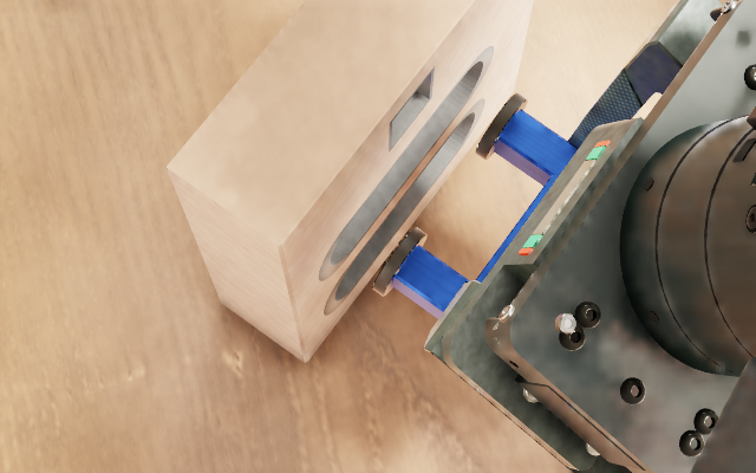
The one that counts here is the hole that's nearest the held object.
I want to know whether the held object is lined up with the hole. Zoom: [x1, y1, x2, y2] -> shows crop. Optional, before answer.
[230, 0, 590, 360]
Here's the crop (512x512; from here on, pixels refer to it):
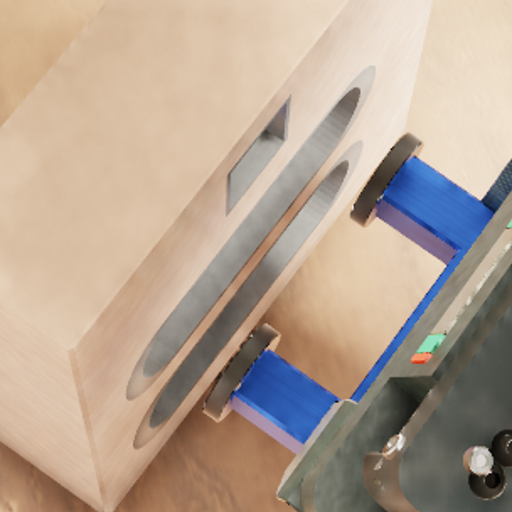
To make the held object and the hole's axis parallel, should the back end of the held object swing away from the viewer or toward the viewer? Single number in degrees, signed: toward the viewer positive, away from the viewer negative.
+4
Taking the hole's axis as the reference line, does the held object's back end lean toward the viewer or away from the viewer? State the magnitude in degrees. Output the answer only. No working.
4 deg away
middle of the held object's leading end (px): (307, 269)
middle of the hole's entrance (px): (254, 231)
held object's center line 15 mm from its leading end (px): (366, 311)
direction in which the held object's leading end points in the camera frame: [-0.81, -0.57, 0.13]
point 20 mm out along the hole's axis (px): (333, 284)
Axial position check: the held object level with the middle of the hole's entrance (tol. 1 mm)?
no
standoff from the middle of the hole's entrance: 13.7 mm
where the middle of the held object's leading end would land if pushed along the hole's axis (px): (253, 232)
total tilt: 4 deg
